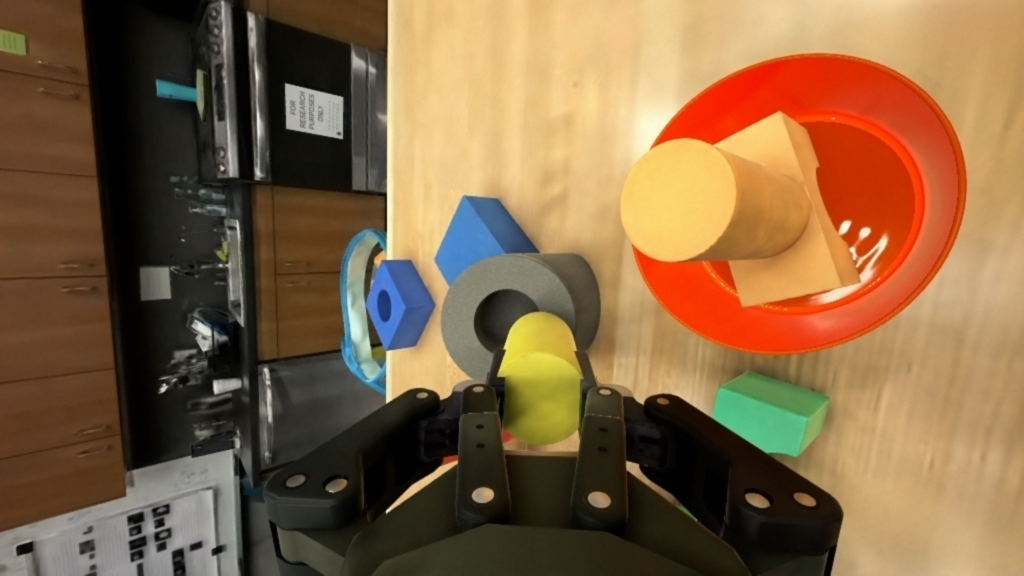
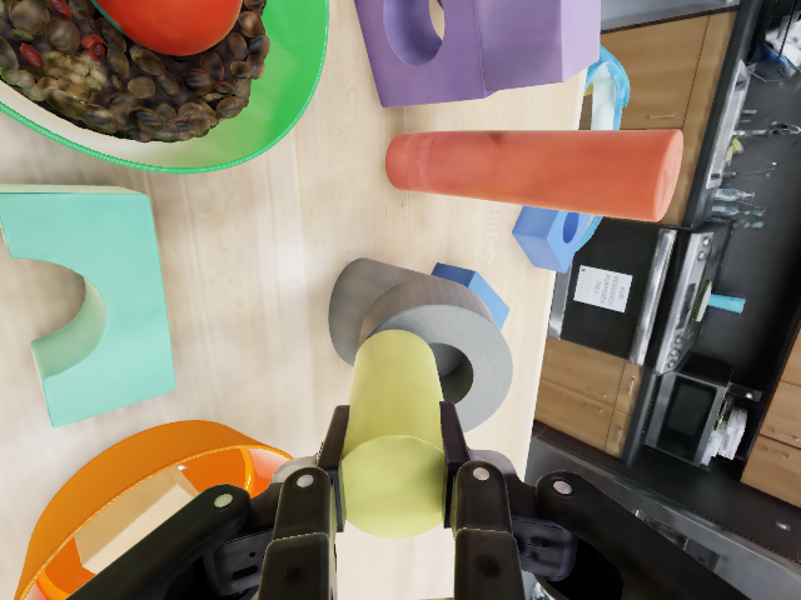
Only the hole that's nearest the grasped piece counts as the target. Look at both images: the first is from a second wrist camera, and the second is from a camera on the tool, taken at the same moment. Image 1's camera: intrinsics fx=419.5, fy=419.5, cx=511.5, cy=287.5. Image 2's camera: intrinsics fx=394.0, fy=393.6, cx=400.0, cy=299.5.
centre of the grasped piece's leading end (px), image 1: x=540, y=345
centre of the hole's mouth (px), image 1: x=507, y=323
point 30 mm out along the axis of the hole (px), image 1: x=503, y=334
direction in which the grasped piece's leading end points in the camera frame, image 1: [0.07, -0.15, 0.99]
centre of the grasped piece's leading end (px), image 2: x=395, y=366
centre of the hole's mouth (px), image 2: x=433, y=377
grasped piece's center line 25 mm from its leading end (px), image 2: x=395, y=396
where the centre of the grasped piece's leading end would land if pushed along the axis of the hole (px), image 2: x=395, y=360
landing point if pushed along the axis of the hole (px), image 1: x=540, y=342

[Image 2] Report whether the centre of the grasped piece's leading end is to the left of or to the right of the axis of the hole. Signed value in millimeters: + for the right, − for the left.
-18.2

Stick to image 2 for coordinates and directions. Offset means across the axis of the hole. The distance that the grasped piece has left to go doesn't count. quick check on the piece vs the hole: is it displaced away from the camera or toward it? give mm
toward the camera, 12.2 mm

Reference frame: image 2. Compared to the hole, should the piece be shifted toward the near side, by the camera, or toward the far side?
Toward the far side, 12.2 mm.

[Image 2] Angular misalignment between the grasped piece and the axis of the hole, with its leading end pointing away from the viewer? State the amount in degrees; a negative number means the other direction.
+3

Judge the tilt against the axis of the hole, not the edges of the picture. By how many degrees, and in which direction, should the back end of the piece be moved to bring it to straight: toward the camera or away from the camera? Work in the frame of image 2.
3°, away from the camera

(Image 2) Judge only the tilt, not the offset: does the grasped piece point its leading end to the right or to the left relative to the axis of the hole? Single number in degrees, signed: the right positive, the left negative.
0
